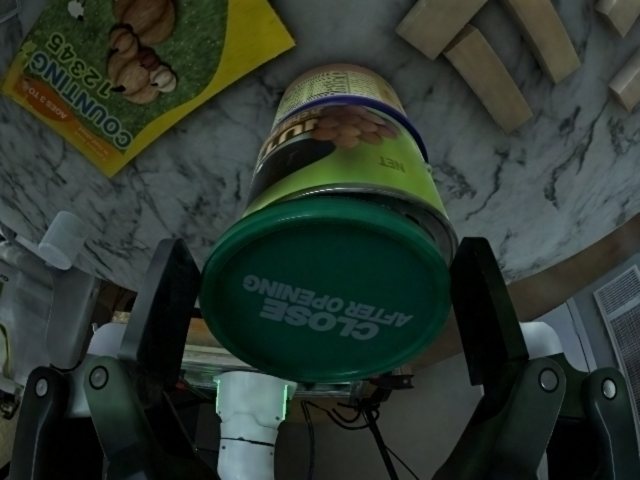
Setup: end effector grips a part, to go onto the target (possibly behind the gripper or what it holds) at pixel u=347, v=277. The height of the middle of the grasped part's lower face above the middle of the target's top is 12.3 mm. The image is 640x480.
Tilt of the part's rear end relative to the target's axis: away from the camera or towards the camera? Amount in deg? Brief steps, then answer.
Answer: If it were straight, the part would be seen about 61° from end-on
It's seen about 49° from end-on
Its rear end leans 61 - 49 = 12° towards the camera, so its leading end points away from the camera
=> 12° towards
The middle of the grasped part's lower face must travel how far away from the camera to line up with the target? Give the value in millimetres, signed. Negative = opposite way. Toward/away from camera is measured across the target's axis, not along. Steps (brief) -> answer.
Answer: Leading end at (325, 306), target at (347, 277)
Gap along the axis ≈ 12.3 mm
Pushed straight on, it lands at (325, 277)
Its miss has a component of 0.2 px away from the camera
Scale that way ≈ 1.51 px/mm
Offset = 0.2 / 1.51 = 0.1 mm
=> -0.1
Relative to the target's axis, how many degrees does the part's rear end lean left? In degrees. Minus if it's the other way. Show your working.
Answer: Leading end at (325, 306)
10 mm back along its center line: (325, 329)
If it were straight, that would be at (325, 332)
The difference has a component of 0.5 px right
At about 3.03 px/mm, that's 0.5 / 3.03 = 0.2 mm
Its rear end leans asin(0.2 / 10) = 1° that way, so its leading end points left
=> -1
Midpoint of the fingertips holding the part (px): (323, 229)
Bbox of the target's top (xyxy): [232, 187, 460, 326]
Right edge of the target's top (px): (456, 274)
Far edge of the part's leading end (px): (328, 369)
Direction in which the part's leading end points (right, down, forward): [0.02, -0.59, 0.80]
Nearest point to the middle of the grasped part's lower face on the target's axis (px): (347, 306)
